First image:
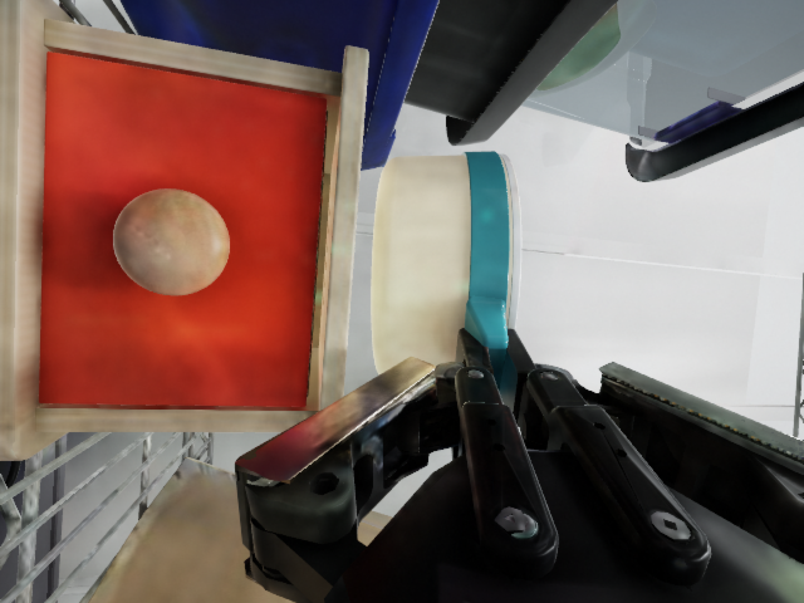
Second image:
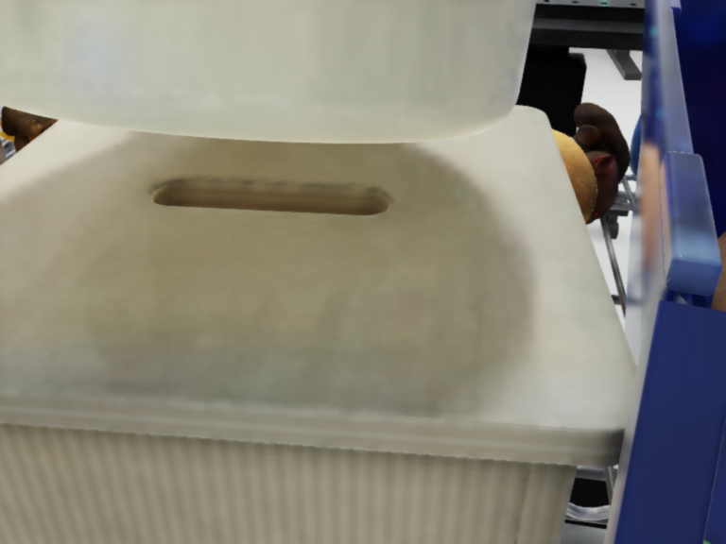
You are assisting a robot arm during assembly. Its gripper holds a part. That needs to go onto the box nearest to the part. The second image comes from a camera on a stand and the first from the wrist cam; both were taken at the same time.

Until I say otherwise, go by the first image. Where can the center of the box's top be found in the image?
x=342, y=262

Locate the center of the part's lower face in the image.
x=382, y=271

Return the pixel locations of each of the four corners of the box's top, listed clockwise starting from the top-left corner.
x=371, y=37, x=338, y=466, x=328, y=367, x=344, y=156

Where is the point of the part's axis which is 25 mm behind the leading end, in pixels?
x=427, y=273

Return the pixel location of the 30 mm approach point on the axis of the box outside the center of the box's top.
x=396, y=267

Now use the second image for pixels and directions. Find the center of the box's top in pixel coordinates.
x=270, y=194

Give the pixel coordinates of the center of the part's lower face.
x=251, y=107

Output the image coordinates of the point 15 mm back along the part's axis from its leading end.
x=253, y=39

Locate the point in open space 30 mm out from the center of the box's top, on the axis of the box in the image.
x=262, y=74

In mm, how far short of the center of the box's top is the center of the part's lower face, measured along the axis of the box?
22 mm

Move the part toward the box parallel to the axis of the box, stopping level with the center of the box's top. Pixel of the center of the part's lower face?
x=258, y=192

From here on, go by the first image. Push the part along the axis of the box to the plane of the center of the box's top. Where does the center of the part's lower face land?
x=341, y=268

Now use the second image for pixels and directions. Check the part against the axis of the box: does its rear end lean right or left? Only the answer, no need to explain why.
Right

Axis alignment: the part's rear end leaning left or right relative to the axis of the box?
Right

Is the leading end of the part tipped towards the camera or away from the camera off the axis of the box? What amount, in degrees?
13° towards

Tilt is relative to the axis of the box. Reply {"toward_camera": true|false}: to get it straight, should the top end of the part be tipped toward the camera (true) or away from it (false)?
{"toward_camera": true}

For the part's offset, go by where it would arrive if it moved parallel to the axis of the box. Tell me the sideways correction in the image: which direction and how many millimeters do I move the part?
Right, 3 mm

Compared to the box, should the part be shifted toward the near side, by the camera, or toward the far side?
Toward the near side, 1 mm.

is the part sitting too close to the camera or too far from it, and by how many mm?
too far from the camera, 1 mm
